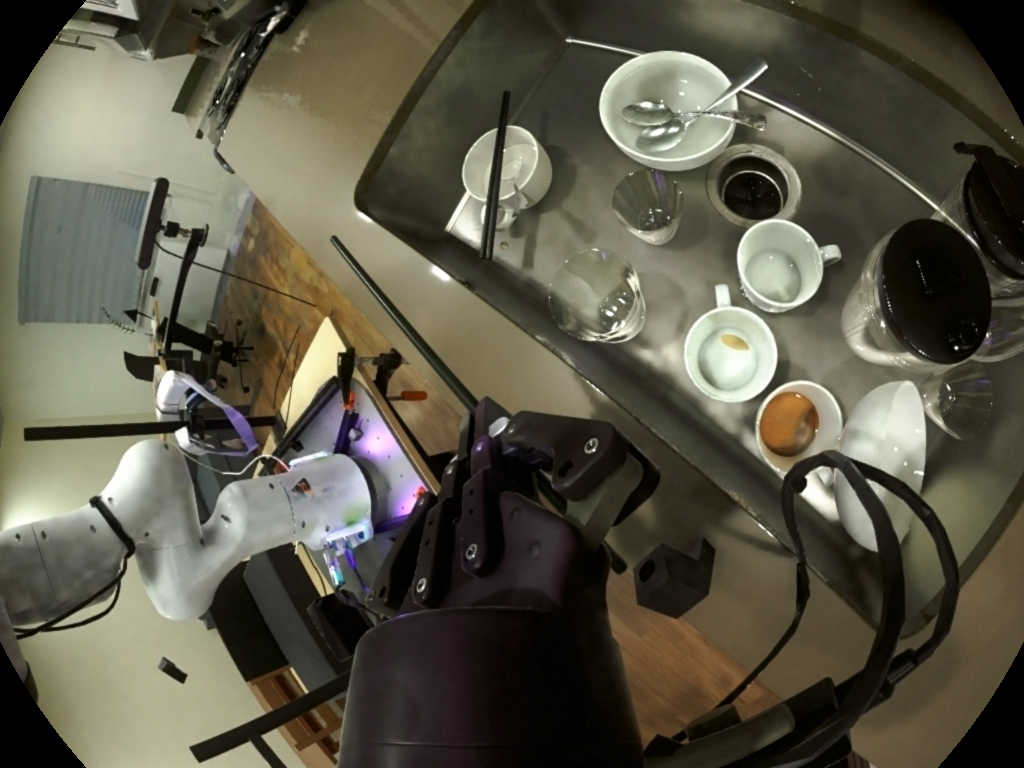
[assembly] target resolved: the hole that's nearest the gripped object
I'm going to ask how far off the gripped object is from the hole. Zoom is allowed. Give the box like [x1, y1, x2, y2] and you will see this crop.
[600, 520, 700, 620]
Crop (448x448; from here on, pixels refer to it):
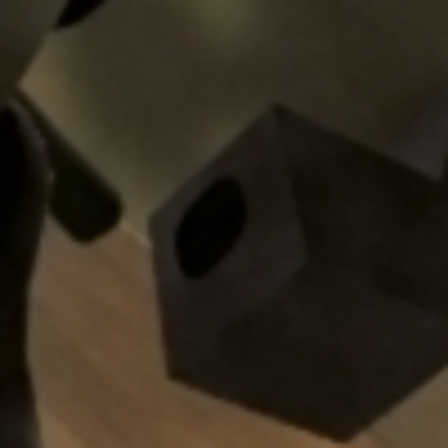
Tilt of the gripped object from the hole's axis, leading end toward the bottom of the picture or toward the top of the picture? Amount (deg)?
19° down
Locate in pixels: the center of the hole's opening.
[210, 227]
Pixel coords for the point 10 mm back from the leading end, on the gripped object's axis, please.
[55, 174]
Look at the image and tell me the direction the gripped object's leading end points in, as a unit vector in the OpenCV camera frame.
[0.66, 0.75, -0.03]
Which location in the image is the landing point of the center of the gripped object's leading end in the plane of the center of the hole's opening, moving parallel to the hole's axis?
[189, 262]
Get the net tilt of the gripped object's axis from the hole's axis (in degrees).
19
